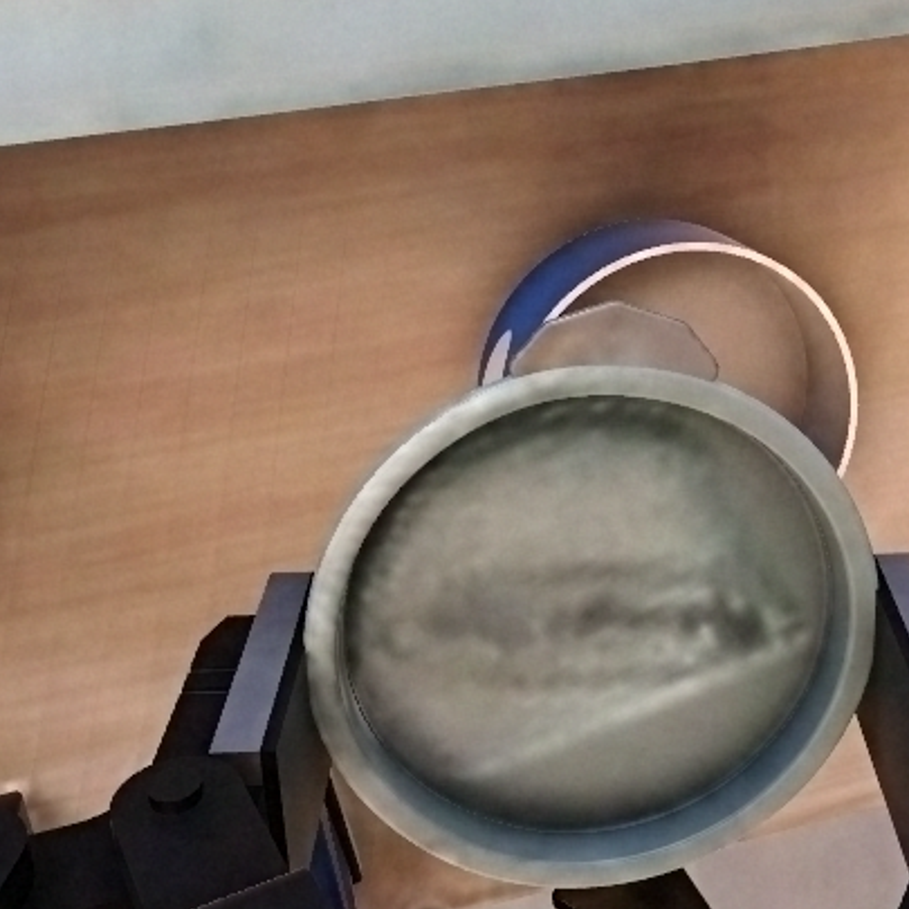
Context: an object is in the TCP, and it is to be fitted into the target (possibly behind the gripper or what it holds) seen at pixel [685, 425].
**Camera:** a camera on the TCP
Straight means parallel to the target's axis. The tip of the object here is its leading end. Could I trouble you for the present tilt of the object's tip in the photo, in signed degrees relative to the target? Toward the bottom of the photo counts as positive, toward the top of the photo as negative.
-3°
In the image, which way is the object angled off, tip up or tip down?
Tip up
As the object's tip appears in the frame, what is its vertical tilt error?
Tip tilted up
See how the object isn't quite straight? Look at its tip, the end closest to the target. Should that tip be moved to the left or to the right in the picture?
Left
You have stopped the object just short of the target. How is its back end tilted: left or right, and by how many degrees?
Left, 7°
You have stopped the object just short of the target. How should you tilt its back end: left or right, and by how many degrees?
Right, 7°
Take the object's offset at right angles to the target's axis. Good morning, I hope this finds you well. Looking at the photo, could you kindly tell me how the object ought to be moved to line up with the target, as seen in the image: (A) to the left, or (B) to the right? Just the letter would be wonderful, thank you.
B
